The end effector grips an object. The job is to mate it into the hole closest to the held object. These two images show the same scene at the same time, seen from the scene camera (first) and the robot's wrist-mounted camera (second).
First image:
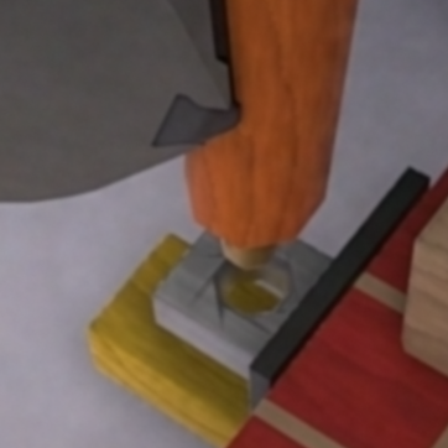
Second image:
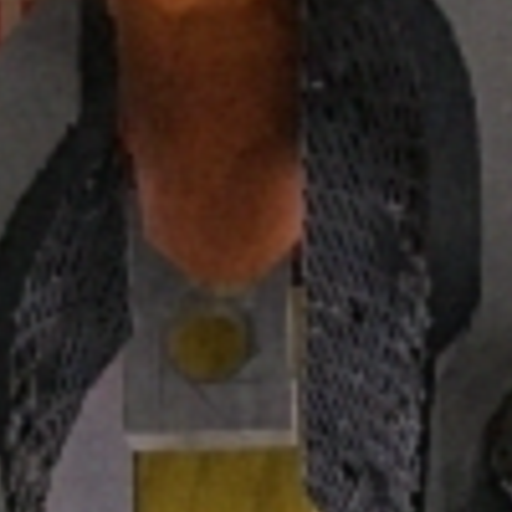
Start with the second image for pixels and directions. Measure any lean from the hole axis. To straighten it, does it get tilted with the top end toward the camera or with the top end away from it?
Top toward

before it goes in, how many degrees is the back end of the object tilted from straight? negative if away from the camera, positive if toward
-4.6°

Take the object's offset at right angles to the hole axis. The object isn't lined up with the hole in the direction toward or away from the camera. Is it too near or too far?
Too far

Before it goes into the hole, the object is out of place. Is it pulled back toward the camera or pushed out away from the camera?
Pushed out

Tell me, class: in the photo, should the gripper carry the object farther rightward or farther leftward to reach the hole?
It should carry it farther leftward.

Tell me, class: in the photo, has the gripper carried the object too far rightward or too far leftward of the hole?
It has carried it too far rightward.

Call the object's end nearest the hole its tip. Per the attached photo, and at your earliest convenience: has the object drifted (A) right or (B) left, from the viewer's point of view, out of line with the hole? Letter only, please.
A

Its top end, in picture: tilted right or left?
right
